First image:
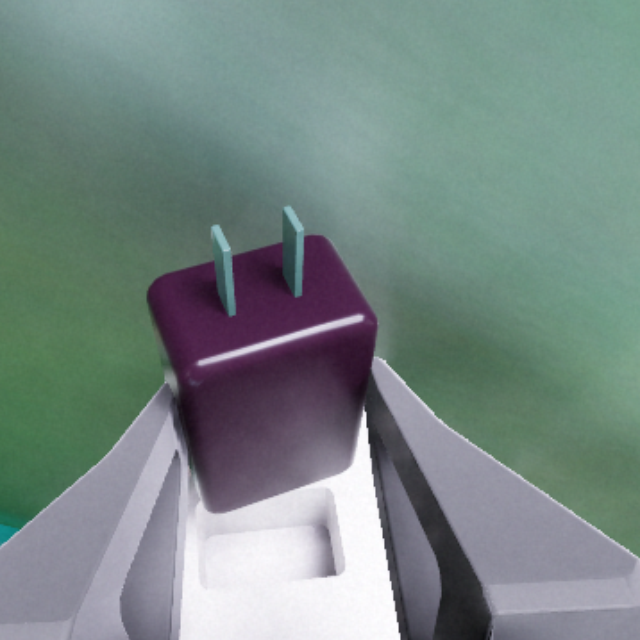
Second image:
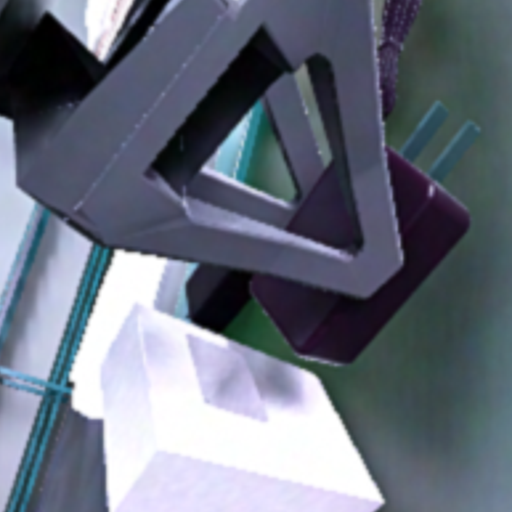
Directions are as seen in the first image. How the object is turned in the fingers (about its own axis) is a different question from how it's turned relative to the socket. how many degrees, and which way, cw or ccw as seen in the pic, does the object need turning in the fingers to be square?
18.3° cw
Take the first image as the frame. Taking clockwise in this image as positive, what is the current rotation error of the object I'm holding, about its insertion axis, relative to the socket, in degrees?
-14.5°
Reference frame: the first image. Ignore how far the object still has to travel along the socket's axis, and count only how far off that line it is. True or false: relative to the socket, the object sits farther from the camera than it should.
True
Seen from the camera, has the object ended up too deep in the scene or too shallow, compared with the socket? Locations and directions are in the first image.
Too deep
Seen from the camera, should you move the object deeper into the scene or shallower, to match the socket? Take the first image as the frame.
Shallower
